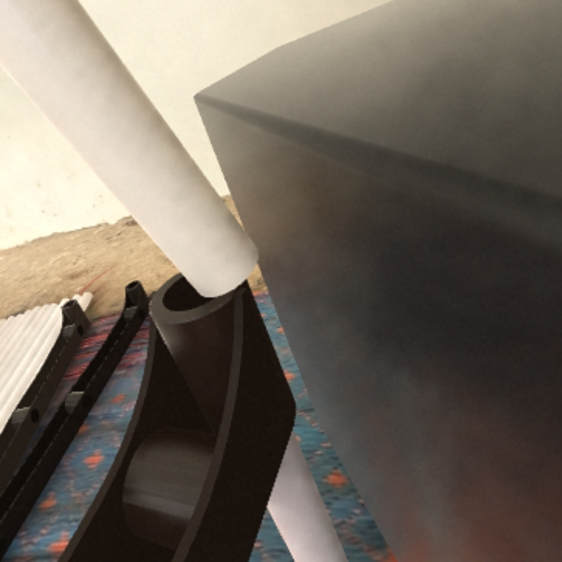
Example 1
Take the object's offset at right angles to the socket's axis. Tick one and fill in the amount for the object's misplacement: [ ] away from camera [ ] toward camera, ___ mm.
Toward camera, 3.3 mm
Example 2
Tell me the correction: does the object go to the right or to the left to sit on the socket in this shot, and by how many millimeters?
To the left, 6.8 millimeters
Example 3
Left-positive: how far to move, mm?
6.8 mm
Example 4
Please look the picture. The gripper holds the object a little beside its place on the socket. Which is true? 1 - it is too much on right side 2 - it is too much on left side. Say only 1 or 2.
1
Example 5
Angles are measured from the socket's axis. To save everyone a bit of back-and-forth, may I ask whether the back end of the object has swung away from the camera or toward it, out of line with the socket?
Toward
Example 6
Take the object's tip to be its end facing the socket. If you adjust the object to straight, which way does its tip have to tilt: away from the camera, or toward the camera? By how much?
Toward the camera, 2.4 degrees
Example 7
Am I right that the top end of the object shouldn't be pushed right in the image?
No
